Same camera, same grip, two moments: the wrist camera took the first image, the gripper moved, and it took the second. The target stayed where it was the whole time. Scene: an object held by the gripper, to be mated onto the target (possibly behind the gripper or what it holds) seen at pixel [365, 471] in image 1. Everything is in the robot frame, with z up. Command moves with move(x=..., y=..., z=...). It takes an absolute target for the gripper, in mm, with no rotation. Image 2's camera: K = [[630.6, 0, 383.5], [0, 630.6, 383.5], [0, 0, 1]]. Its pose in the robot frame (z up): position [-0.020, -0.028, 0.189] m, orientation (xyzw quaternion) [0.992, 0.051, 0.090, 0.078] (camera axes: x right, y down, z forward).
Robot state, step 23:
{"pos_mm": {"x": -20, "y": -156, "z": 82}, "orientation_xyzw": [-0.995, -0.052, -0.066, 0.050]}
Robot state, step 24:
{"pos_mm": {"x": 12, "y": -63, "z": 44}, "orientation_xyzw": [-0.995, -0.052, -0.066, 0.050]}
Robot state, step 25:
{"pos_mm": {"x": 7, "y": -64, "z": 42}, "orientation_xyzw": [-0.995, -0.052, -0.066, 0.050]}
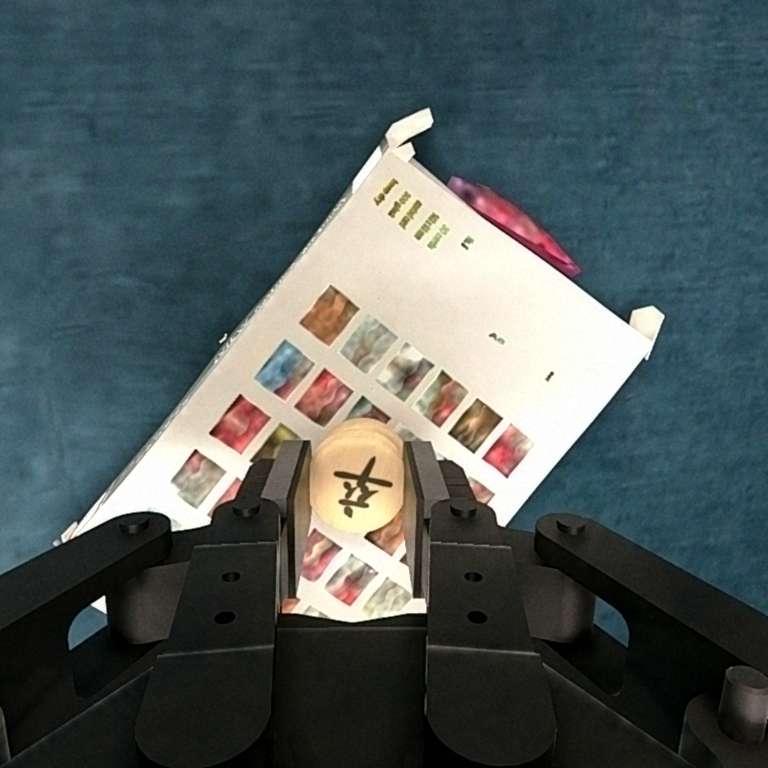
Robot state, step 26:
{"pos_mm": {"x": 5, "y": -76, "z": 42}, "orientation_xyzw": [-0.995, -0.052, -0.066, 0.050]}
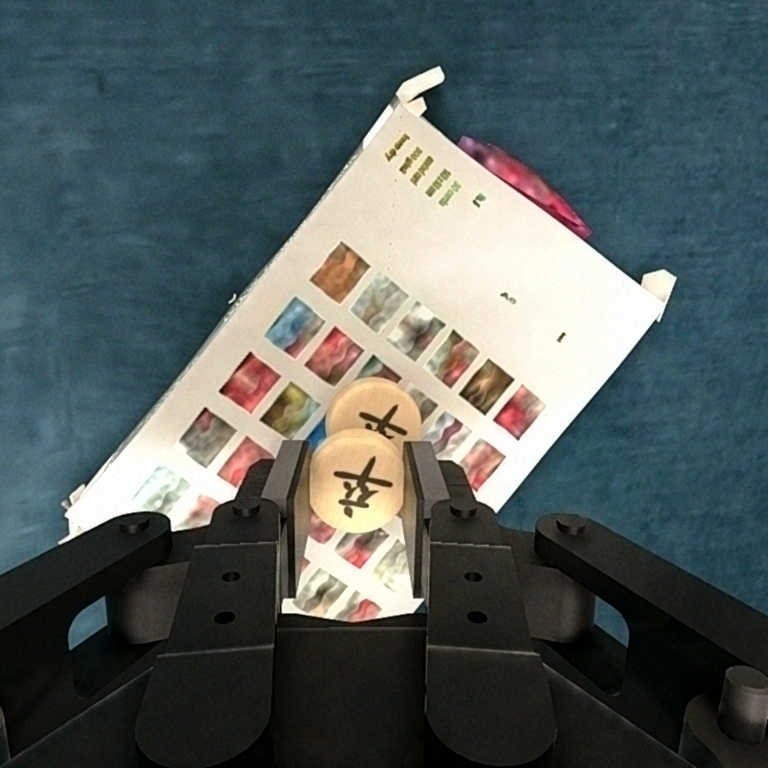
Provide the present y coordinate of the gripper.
-76

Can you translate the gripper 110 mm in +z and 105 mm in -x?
move(x=-100, y=-76, z=152)
